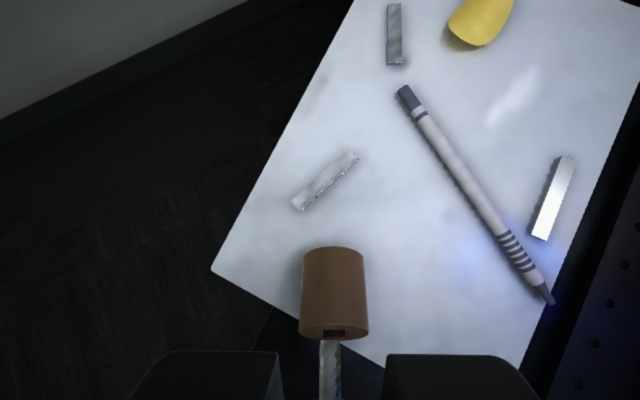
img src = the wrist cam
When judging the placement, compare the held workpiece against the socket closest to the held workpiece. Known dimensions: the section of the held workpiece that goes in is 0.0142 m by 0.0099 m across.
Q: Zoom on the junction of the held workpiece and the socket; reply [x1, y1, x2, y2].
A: [270, 280, 390, 400]
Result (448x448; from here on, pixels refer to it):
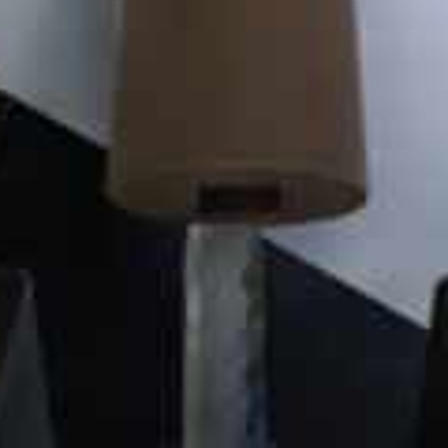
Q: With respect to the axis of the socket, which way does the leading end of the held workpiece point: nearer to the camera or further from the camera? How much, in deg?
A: 1° nearer
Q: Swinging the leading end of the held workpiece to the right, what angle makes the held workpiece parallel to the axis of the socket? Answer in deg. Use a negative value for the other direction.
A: 0
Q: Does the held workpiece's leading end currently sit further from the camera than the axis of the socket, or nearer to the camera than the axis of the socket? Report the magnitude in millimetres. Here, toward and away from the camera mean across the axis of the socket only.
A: Unclear from this view: somewhere between 6.0 mm nearer and 4.0 mm further. I'd look again from closer, or from another side.
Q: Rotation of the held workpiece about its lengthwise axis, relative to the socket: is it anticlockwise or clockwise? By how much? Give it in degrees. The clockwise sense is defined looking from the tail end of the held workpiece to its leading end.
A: 4° clockwise
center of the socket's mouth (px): [237, 199]
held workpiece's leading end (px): [221, 232]
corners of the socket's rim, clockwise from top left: [192, 185], [280, 185], [279, 212], [198, 212]
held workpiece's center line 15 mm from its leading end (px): [222, 356]
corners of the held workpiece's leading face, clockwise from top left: [187, 221], [261, 222], [254, 242], [185, 240]
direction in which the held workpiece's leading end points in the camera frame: [0.02, -0.81, 0.58]
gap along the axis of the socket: 4.3 mm
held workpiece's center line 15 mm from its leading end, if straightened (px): [222, 356]
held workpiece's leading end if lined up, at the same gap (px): [237, 232]
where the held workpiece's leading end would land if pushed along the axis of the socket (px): [221, 199]
